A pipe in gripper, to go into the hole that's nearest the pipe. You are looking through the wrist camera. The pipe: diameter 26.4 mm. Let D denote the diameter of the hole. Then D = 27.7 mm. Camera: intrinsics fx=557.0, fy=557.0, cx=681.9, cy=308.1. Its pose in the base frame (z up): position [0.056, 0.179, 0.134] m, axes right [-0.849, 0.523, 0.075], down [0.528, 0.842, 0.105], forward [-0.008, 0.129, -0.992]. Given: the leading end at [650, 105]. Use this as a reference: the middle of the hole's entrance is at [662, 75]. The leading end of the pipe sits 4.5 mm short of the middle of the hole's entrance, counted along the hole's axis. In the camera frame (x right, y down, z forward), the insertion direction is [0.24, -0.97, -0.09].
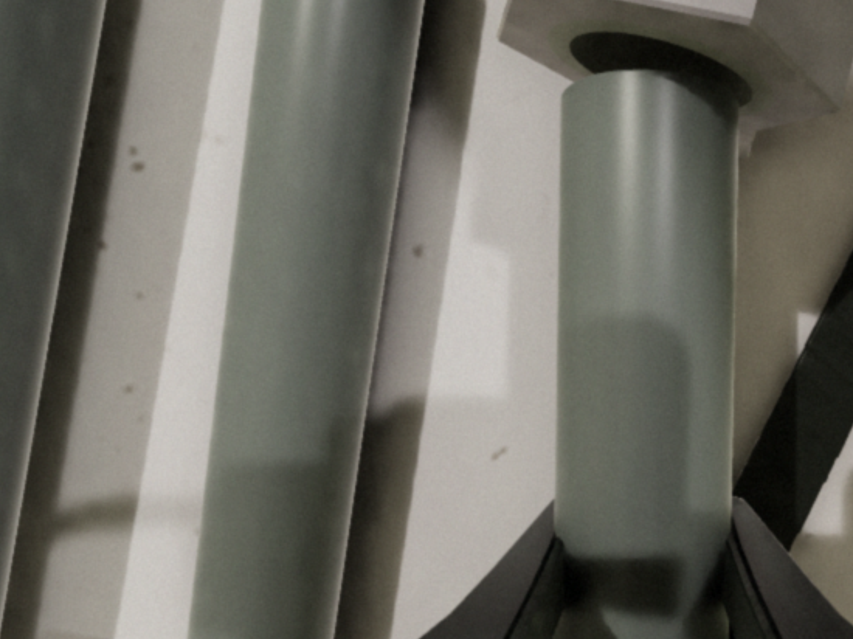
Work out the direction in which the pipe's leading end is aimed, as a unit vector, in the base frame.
[-0.54, -0.83, -0.09]
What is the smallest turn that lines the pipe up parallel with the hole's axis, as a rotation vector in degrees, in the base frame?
[-4, 4, -12]
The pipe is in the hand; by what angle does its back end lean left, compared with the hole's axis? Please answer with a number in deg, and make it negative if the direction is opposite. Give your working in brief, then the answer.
Leading end at [650, 105]
50 mm back along its center line: [644, 437]
If it were straight, that would be at [577, 422]
The difference has a component of 67.5 px right
At about 6.49 px/mm, that's 67.5 / 6.49 = 10.4 mm
Its back end leans asin(10.4 / 50) = 12° that way, so its leading end points left
Final answer: -12
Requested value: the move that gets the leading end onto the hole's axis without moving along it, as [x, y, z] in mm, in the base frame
[-0.5, 0.5, 0.2]
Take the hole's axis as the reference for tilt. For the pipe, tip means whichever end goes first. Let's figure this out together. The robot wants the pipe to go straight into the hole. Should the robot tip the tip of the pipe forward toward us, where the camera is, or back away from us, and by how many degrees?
Forward toward us, 6 degrees.
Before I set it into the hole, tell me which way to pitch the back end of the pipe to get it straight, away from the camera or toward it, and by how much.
Away from the camera by 6°
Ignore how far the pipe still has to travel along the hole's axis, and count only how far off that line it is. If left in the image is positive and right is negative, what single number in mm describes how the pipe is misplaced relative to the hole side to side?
+0.7 mm
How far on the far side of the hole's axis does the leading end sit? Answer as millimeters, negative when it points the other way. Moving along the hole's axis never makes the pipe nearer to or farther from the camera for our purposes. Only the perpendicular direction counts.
0.2
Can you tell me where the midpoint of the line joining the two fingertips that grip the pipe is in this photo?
[643, 531]
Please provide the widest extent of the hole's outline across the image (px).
190
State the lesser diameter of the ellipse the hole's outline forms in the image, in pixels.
59
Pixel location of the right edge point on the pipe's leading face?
[736, 110]
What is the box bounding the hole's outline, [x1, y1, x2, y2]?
[569, 31, 752, 109]
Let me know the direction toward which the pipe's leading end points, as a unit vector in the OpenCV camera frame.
[0.02, -1.00, -0.01]
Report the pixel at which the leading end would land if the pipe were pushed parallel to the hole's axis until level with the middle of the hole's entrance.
[657, 75]
